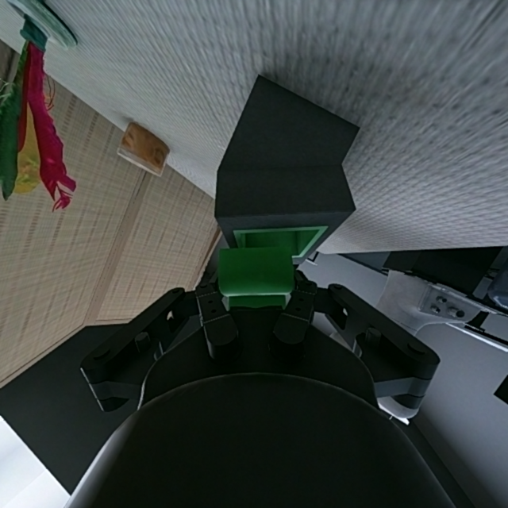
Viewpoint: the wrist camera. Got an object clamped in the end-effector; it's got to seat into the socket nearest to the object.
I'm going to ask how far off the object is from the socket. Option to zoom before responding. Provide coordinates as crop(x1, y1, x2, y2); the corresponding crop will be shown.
crop(150, 150, 370, 370)
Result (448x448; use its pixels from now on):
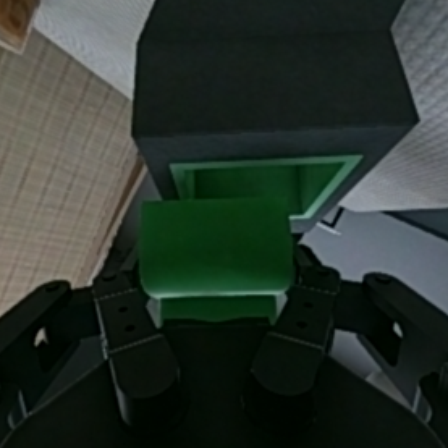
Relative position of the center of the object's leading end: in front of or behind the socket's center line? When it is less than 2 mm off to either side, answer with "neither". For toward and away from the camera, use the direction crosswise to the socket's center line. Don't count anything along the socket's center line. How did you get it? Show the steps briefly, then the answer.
Leading end at (215, 222), socket at (255, 197)
Gap along the axis ≈ 8.2 mm
Pushed straight in, it lands at (214, 207)
Its miss has a component of 7.4 px away from the viewer
Scale that way ≈ 0.71 px/mm
Offset = 7.4 / 0.71 = 10.4 mm
=> Behind
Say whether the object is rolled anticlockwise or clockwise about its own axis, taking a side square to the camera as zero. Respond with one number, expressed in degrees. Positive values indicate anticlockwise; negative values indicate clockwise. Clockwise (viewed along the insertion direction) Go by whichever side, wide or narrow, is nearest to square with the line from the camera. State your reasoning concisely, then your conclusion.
Across its leading end, its midline runs from (155, 223) to (275, 220)
Square to the camera, that would run from (154, 223) to (275, 220)
So it's rolled about 1° anticlockwise
=> 1
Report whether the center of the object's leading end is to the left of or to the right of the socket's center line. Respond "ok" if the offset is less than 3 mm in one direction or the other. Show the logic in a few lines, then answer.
Leading end at (215, 222), socket at (255, 197)
Gap along the axis ≈ 8.2 mm
Pushed straight in, it lands at (214, 207)
Its miss has a component of 41.4 px to the left
Scale that way ≈ 1.95 px/mm
Offset = 41.4 / 1.95 = 21.2 mm
=> Left
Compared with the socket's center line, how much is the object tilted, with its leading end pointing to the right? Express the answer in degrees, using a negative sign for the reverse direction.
1
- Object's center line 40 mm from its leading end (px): (217, 301)
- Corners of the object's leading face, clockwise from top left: (139, 201), (287, 196), (267, 236), (165, 239)
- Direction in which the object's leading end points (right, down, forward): [-0.02, -0.94, 0.35]
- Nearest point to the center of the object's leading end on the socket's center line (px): (256, 212)
